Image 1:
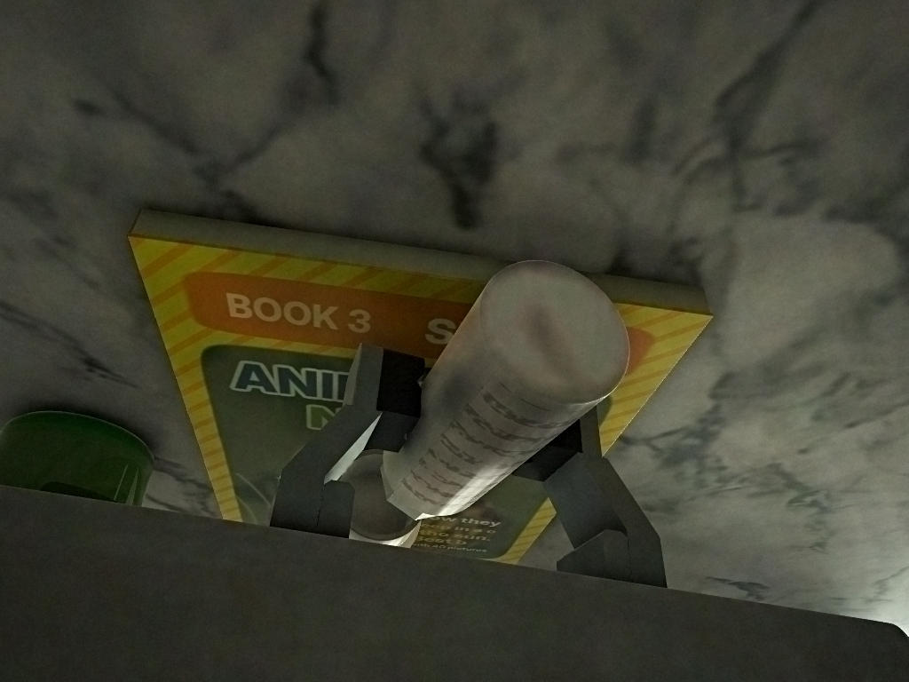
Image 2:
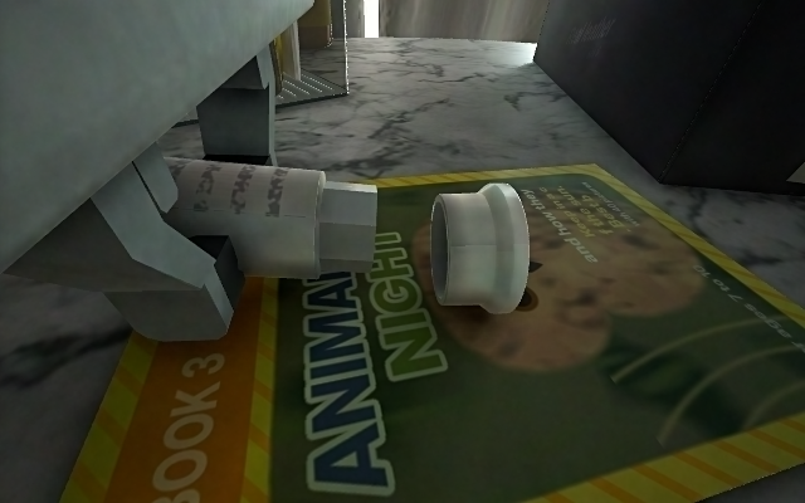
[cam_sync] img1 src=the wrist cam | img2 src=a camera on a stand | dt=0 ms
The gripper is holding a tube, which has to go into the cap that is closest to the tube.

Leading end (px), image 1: (421, 477)
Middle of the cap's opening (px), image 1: (380, 492)
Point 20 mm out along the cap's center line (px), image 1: (398, 463)
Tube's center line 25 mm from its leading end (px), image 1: (449, 446)
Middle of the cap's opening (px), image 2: (438, 249)
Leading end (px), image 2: (373, 229)
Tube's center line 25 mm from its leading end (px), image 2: (278, 222)
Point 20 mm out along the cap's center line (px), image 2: (361, 251)
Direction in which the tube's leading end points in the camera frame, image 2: [0.99, 0.06, 0.15]
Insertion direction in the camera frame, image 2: [1.00, -0.02, 0.06]
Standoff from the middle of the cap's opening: 16.8 mm
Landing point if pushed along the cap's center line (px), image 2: (434, 228)
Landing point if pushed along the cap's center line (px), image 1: (404, 501)
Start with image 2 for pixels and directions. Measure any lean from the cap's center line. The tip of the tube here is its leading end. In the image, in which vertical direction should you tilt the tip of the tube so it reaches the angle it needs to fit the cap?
Up
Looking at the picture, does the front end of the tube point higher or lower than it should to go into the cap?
lower
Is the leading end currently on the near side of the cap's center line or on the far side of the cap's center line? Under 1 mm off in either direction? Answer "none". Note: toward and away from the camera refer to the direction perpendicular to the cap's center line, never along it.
Far side
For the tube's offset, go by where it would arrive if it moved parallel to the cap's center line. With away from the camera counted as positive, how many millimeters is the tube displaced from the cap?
4.9 mm
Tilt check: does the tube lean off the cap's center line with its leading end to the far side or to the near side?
Far side
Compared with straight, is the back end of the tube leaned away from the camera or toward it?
Toward the camera
